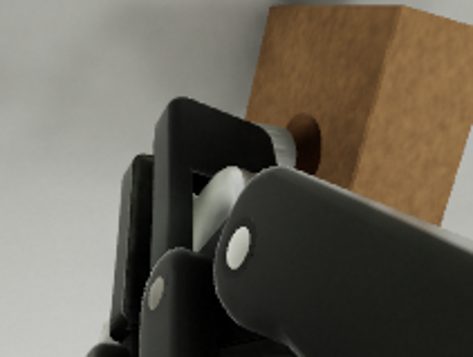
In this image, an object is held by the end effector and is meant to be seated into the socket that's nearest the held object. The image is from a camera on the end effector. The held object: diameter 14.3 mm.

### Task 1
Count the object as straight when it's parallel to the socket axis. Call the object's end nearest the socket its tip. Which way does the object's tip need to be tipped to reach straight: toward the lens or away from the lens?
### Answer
Toward the lens, by 13°.

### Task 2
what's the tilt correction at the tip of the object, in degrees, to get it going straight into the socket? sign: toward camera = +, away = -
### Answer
+13°

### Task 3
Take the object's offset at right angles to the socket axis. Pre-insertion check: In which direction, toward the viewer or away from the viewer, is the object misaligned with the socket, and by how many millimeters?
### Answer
Toward the viewer, 3.4 mm

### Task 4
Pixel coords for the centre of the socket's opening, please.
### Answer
[297, 153]

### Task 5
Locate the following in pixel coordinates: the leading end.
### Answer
[274, 157]

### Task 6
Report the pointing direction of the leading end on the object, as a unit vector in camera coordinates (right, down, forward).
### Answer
[0.82, 0.09, 0.57]

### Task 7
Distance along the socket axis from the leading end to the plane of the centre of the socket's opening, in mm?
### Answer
7.8 mm

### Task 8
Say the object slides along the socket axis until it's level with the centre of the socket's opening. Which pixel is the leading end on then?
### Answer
[304, 161]
